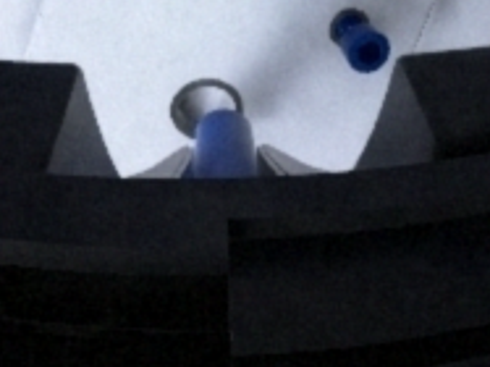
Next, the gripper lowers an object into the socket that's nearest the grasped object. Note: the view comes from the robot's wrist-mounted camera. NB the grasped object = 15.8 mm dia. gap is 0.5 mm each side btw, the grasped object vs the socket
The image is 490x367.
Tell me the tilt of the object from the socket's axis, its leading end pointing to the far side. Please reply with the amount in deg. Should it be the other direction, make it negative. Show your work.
Leading end at [224, 133]
20 mm back along its center line: [225, 162]
If it were straight, that would be at [233, 173]
The difference has a component of 12.0 px to the near side
At about 3.07 px/mm, that's 12.0 / 3.07 = 3.9 mm
Its rear end leans asin(3.9 / 20) = 11° that way, so its leading end points to the far side
So: +11
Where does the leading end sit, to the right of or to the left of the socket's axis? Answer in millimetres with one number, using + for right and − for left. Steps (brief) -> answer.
Leading end at [224, 133], socket at [206, 110]
Gap along the axis ≈ 13.4 mm
Pushed straight in, it lands at [218, 110]
Its miss has a component of 11.8 px right
Scale that way ≈ 3.35 px/mm
Offset = 11.8 / 3.35 = 3.5 mm
So: +3.5
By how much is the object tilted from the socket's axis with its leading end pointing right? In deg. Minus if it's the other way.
+4
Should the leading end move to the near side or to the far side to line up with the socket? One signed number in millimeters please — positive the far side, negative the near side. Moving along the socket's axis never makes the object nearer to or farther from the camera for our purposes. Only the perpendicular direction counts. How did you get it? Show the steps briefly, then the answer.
Leading end at [224, 133], socket at [206, 110]
Gap along the axis ≈ 13.4 mm
Pushed straight in, it lands at [218, 110]
Its miss has a component of 1.9 px to the far side
Scale that way ≈ 2.8 px/mm
Offset = 1.9 / 2.8 = 0.7 mm
So: -0.7
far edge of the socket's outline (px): [211, 133]
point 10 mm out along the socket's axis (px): [210, 127]
